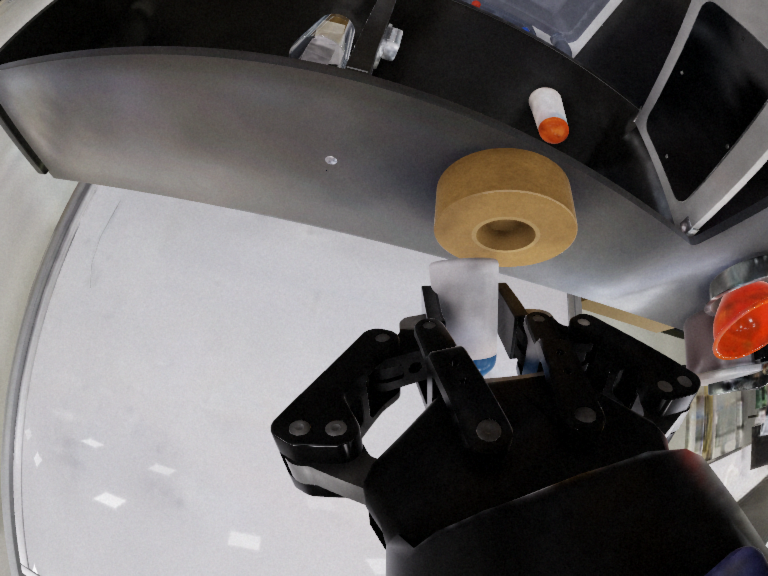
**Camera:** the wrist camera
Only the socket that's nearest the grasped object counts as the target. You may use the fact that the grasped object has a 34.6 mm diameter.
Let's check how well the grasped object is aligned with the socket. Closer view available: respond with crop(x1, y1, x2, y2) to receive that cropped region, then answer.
crop(320, 70, 630, 380)
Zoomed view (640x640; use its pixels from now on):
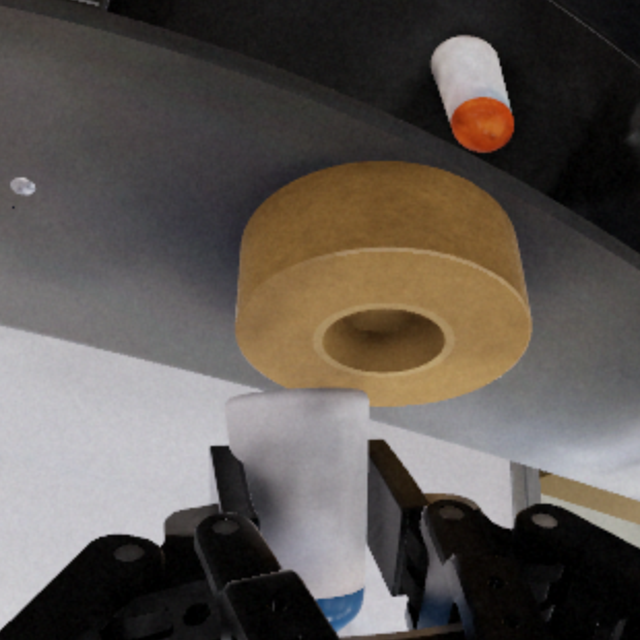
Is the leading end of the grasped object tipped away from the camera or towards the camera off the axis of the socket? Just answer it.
towards
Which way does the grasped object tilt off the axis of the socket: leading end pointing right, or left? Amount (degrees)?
5° left
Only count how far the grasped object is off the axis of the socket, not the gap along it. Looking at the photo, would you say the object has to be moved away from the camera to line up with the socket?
Yes
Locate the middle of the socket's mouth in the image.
(383, 343)
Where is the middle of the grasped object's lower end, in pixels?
(295, 394)
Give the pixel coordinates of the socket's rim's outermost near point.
(386, 308)
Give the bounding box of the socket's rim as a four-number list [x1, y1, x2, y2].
[322, 308, 445, 372]
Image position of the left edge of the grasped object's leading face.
(225, 398)
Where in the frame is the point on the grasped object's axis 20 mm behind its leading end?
(300, 478)
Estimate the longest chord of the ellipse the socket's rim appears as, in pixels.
123
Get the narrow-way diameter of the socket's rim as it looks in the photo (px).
64
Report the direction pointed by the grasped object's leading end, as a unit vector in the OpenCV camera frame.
[-0.05, -1.00, 0.01]
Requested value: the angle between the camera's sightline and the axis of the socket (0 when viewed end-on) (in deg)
59
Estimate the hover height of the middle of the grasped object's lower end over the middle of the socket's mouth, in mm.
28.4
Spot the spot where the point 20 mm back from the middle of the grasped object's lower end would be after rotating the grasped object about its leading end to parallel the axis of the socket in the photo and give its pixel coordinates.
(291, 473)
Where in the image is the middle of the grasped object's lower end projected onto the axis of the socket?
(385, 435)
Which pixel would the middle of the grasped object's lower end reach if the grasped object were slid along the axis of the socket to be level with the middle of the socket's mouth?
(298, 294)
